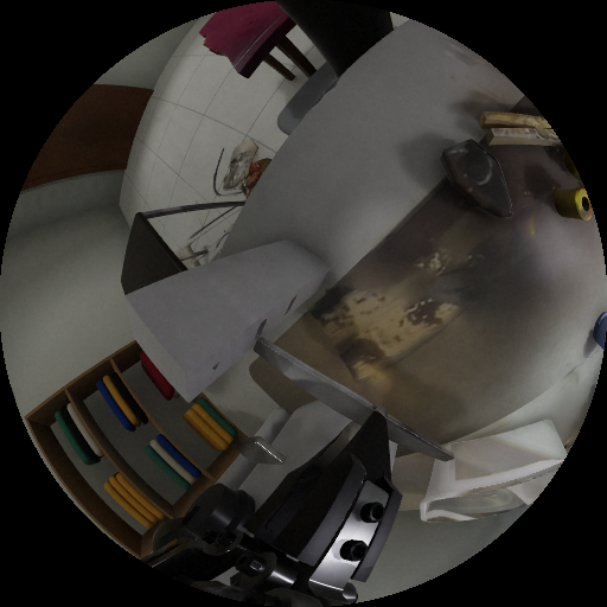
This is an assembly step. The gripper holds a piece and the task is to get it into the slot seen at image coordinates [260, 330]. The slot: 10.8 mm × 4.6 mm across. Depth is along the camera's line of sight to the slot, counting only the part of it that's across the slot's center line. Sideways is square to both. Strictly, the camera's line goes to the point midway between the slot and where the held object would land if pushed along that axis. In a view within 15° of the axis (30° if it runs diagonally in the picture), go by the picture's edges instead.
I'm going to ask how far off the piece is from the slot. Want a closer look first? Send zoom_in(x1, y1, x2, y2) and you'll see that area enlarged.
zoom_in(220, 280, 340, 400)
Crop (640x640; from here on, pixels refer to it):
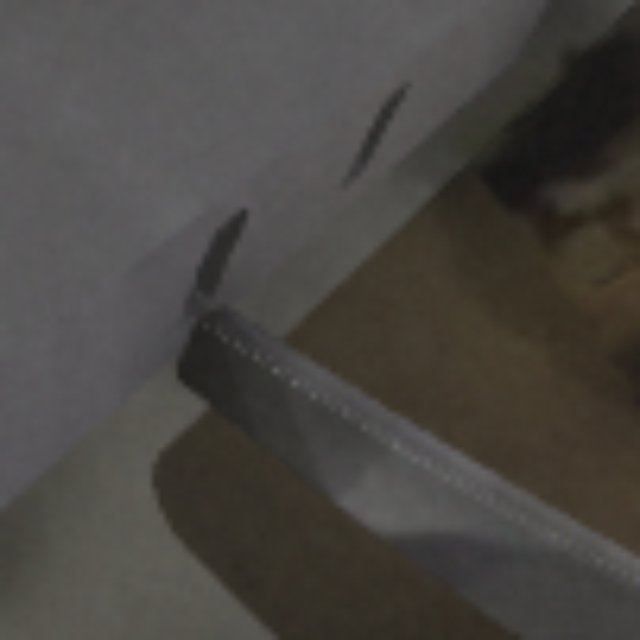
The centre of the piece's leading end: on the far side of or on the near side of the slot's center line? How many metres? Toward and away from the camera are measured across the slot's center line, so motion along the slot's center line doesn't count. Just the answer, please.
far side, 0.009 m
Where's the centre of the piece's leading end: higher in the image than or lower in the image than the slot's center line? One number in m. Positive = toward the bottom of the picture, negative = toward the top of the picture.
0.005
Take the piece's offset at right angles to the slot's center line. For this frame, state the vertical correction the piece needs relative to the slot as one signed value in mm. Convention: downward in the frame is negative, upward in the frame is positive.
+5 mm
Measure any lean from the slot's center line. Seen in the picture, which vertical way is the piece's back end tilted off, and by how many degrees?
Up, 1.8°
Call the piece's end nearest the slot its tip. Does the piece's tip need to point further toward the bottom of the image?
No
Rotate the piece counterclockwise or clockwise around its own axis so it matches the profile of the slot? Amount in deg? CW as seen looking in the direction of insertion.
counterclockwise, 11.3 degrees
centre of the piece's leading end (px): (194, 337)
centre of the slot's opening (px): (212, 268)
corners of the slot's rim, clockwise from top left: (215, 230), (255, 199), (210, 301), (173, 333)
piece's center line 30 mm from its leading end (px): (525, 569)
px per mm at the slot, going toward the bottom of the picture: 14.5
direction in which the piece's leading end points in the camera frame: [-0.82, -0.53, 0.21]
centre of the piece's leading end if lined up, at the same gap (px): (212, 268)
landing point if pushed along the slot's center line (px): (194, 337)
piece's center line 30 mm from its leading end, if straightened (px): (516, 577)
